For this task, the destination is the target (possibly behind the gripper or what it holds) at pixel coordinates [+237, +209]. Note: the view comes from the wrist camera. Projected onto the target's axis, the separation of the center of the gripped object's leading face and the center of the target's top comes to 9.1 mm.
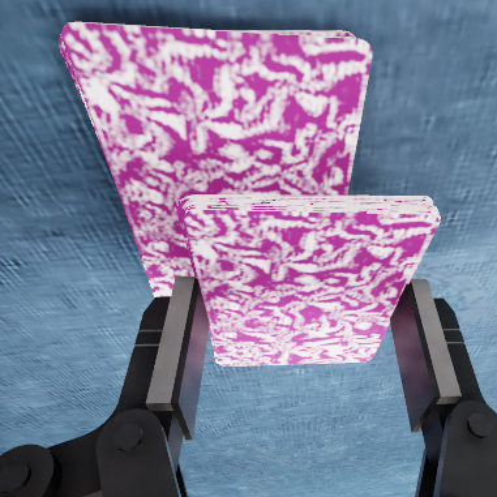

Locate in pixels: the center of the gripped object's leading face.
[304, 293]
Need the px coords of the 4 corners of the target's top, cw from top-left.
[50, 23], [372, 41], [329, 300], [160, 306]
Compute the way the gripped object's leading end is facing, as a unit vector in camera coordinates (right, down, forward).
[-0.08, -0.80, 0.59]
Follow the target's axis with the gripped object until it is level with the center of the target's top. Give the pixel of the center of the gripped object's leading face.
[302, 270]
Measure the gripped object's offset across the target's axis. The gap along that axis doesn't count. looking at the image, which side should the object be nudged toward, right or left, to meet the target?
left
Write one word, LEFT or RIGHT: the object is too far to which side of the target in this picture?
RIGHT
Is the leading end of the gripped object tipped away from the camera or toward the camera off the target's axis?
Toward
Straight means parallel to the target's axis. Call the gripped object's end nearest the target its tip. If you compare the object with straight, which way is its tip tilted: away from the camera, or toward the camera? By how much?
Toward the camera, 4 degrees
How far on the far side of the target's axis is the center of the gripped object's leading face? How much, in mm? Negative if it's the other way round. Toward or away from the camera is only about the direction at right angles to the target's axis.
27.0
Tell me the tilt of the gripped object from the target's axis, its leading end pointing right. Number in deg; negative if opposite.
1
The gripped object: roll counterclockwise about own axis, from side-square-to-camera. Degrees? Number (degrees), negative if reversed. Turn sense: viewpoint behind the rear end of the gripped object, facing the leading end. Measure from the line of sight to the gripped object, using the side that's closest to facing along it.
-4
